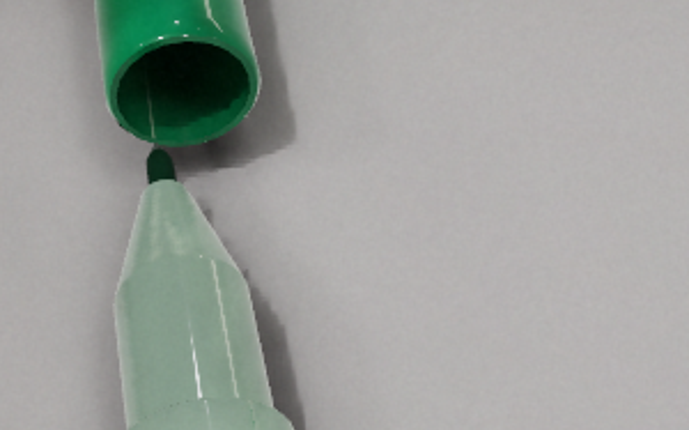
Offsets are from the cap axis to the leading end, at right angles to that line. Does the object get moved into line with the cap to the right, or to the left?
right
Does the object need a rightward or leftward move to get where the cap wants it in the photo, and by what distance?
Rightward, 2 mm
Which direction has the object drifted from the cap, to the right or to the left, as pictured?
It has drifted to the left.
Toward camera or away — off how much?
2 mm away from the camera.
